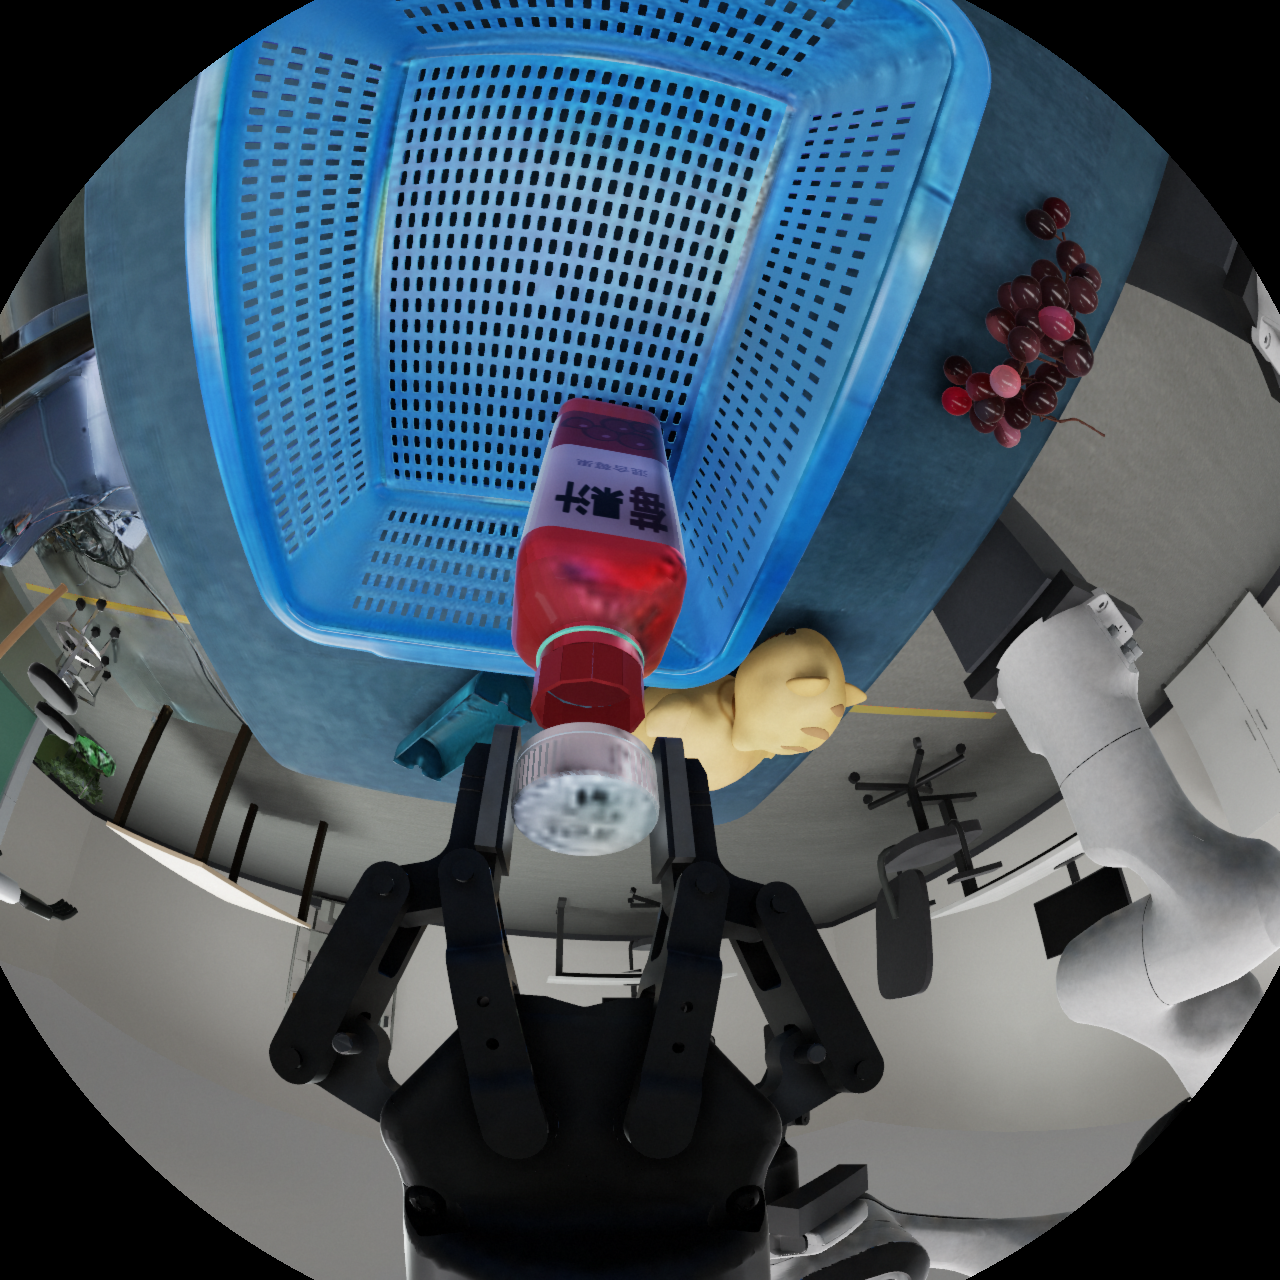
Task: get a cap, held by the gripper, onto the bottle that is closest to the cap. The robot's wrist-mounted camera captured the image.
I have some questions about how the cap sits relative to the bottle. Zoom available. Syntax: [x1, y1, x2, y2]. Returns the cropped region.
[460, 610, 740, 890]
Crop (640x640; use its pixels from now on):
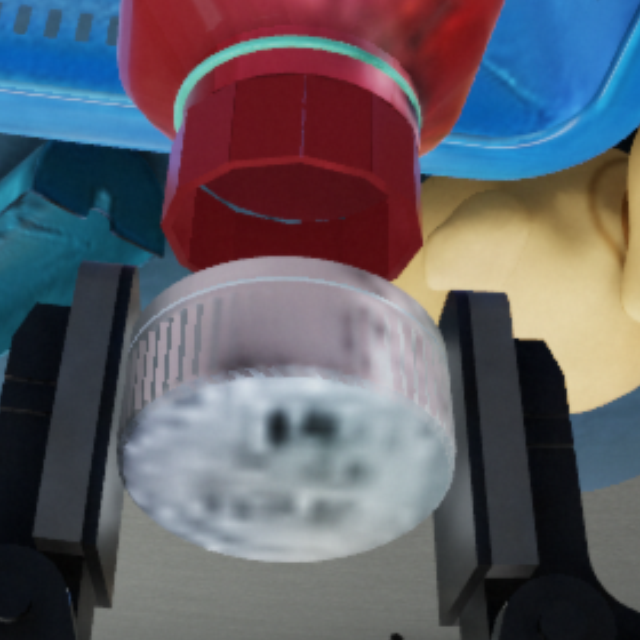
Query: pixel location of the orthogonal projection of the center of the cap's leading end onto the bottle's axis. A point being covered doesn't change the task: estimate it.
[287, 356]
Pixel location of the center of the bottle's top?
[292, 236]
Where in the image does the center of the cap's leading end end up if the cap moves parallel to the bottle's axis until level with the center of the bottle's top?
[291, 253]
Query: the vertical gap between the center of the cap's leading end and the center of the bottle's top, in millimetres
17.7 mm
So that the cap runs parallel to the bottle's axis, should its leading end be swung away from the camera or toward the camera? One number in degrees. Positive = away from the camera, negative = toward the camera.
-13
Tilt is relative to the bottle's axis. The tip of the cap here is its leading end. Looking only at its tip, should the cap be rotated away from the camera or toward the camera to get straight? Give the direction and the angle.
Toward the camera, 13°
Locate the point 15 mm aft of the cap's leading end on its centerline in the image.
[285, 469]
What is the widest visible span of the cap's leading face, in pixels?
321 px
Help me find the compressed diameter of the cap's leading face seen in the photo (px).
207 px
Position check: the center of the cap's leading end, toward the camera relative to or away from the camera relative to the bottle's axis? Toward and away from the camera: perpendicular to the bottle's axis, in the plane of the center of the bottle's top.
away
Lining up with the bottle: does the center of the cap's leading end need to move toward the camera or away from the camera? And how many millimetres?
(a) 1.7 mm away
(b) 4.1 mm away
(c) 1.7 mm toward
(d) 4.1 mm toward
d
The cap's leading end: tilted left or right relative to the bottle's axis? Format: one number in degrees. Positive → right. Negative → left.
-1
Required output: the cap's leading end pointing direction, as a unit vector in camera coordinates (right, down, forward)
[-0.07, -0.56, 0.82]
